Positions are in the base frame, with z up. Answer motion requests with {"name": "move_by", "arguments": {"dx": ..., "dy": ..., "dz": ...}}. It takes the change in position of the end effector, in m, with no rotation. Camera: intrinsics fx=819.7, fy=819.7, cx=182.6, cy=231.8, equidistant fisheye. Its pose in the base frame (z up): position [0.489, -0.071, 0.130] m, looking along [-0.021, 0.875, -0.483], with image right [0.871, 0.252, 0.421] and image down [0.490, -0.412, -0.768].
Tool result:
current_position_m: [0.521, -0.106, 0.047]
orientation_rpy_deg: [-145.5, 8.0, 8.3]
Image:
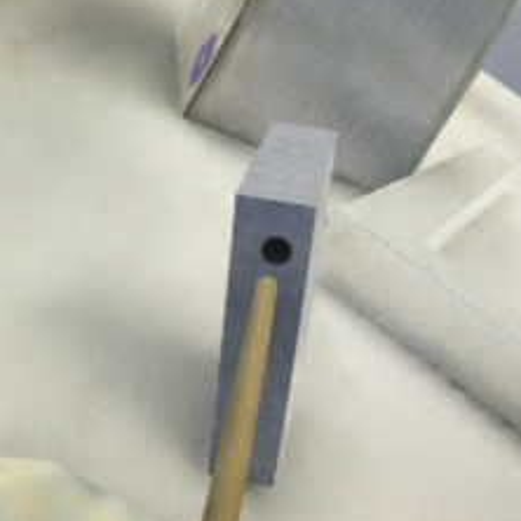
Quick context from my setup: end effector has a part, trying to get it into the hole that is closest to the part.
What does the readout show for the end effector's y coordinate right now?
-0.106 m

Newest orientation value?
[-145.5, 8.0, 8.3]
